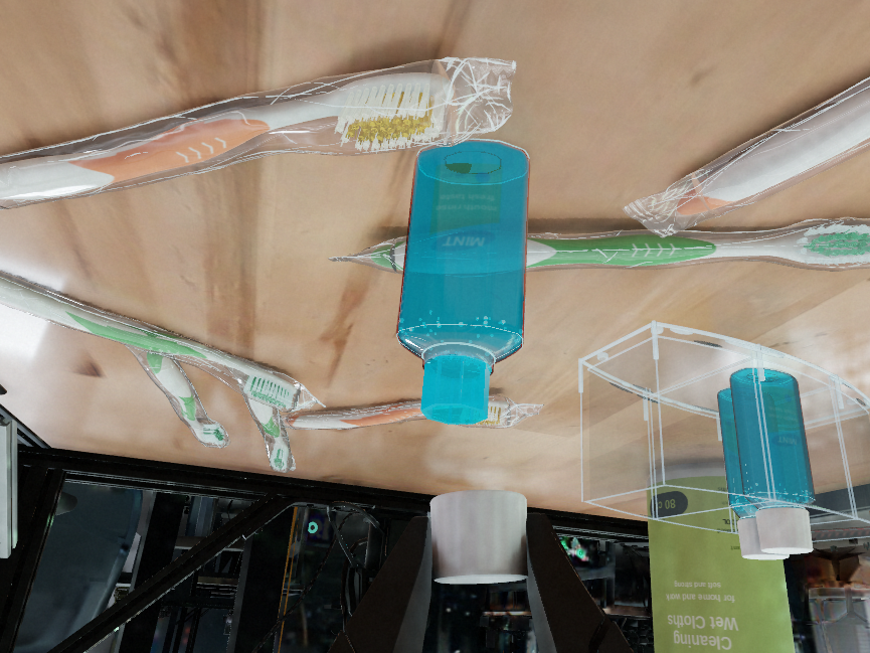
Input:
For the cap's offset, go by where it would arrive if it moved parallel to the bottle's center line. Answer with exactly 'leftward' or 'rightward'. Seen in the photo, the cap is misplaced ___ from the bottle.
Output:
rightward
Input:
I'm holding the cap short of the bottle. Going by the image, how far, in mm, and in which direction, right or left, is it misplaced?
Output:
7.5 mm, right
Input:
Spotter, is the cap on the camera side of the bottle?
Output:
Yes
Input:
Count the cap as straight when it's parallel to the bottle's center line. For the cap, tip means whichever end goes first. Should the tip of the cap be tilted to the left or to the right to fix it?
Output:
The tip should be tilted to the right.
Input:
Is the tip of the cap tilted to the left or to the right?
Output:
The tip is tilted to the left.
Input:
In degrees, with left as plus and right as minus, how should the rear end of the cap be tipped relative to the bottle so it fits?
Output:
+5°
